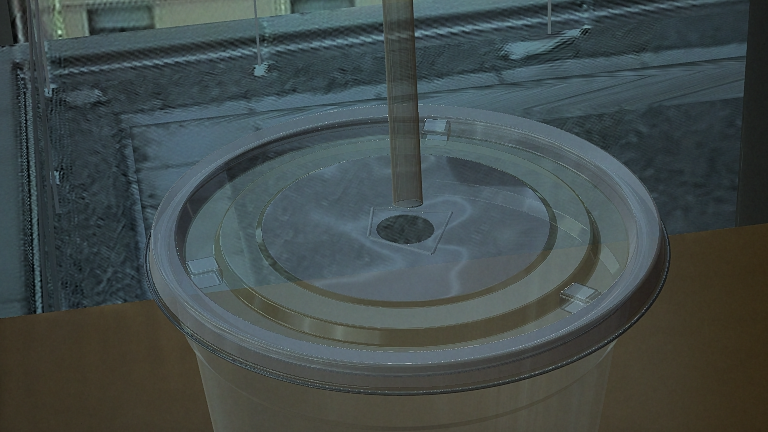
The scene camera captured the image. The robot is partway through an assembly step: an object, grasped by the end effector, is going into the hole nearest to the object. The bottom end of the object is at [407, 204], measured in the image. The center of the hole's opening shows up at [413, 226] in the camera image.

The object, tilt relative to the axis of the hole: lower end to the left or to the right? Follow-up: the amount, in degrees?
1° right
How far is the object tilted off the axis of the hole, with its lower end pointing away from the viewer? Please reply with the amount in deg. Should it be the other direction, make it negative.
-14
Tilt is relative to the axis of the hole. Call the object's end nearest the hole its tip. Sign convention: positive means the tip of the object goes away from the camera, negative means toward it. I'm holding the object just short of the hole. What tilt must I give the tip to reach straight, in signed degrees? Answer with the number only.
14
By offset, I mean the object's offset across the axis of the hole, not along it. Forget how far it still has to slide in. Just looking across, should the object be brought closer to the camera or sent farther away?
closer
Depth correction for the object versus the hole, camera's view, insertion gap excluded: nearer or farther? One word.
nearer
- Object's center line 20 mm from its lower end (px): [402, 104]
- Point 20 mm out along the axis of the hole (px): [410, 135]
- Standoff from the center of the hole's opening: 2.8 mm
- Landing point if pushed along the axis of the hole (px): [408, 216]
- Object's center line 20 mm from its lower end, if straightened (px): [404, 112]
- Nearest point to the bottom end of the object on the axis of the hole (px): [412, 214]
